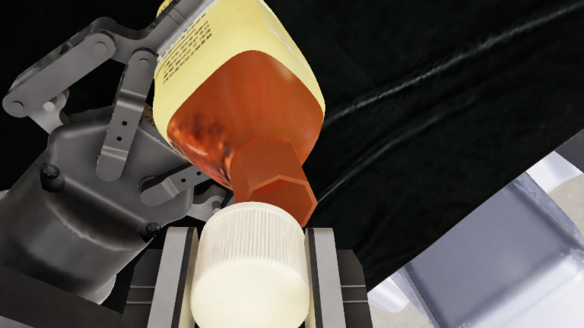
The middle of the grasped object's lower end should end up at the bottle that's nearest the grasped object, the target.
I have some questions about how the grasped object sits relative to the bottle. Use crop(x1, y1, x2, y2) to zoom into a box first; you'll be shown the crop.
crop(100, 68, 360, 328)
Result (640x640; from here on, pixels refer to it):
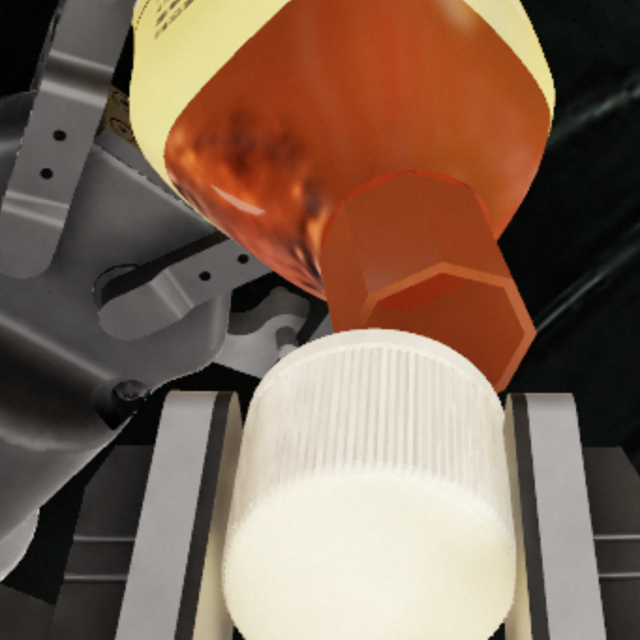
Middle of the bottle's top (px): (440, 345)
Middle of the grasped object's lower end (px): (378, 434)
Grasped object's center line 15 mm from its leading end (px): (374, 519)
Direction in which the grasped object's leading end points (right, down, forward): [-0.04, -0.46, 0.89]
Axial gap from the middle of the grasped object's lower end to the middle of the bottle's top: 7.2 mm
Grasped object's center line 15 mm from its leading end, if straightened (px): (402, 528)
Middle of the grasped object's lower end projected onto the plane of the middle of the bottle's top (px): (368, 394)
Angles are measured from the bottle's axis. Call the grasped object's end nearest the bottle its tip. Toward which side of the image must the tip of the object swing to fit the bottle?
Left
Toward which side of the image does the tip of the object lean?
Right
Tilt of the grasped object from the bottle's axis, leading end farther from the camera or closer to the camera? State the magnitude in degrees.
9° farther
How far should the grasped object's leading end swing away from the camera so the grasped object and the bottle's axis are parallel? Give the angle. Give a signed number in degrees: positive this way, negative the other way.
-9
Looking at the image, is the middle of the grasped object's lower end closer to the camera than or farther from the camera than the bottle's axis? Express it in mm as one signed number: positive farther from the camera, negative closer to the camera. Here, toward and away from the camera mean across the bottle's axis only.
4.4
